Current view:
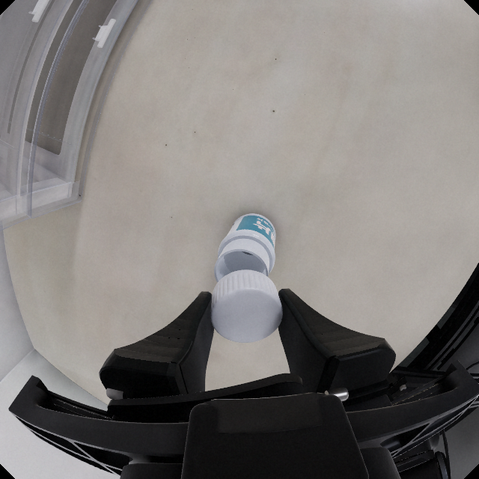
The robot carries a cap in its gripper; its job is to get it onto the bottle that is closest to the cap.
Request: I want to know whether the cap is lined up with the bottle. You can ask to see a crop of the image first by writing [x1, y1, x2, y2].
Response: [190, 200, 310, 320]
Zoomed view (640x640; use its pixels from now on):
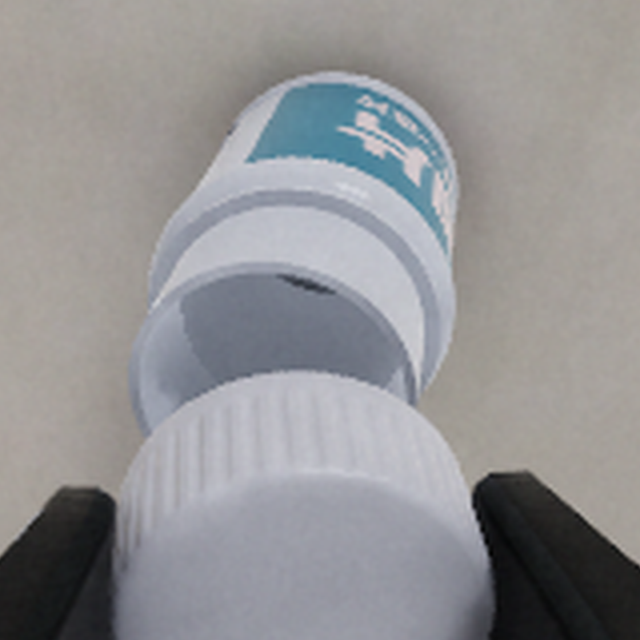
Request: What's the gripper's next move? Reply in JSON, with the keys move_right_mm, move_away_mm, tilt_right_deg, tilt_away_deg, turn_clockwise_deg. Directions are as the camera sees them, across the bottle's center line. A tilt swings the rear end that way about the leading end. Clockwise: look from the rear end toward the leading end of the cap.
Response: {"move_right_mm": -5.6, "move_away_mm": -9.1, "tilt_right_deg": -11, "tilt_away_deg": 3, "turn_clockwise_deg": 0}
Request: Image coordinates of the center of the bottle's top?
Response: (270, 396)
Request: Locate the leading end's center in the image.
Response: (292, 521)
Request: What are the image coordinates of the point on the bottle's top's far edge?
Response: (240, 511)
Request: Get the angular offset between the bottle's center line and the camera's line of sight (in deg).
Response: 30°
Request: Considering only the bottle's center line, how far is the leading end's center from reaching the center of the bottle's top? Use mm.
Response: 8.2 mm
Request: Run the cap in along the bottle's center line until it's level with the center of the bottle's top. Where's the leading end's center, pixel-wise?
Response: (302, 479)
